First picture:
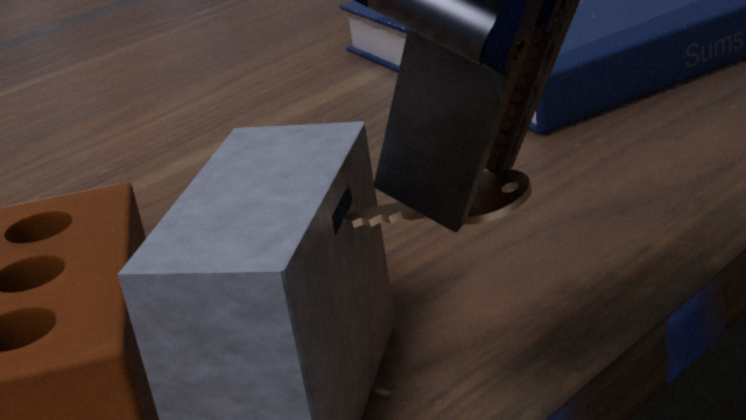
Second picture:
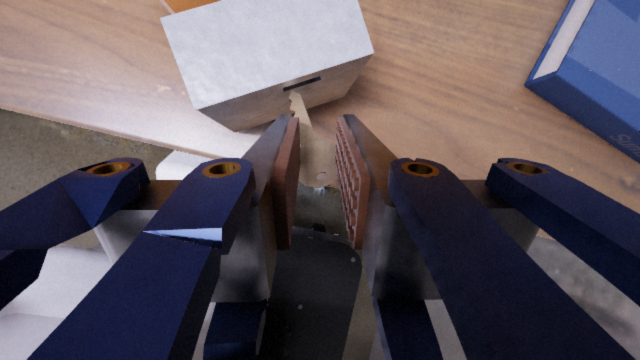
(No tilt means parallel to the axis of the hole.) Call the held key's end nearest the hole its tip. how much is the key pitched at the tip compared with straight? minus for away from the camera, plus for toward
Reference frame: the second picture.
-10°
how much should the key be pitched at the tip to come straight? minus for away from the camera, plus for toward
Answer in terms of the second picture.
+10°
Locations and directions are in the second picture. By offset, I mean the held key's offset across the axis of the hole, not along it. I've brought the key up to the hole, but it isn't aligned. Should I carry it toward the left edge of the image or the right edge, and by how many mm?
The right edge, 6 mm
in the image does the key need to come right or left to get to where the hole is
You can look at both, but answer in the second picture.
right
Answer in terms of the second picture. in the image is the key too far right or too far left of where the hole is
too far left
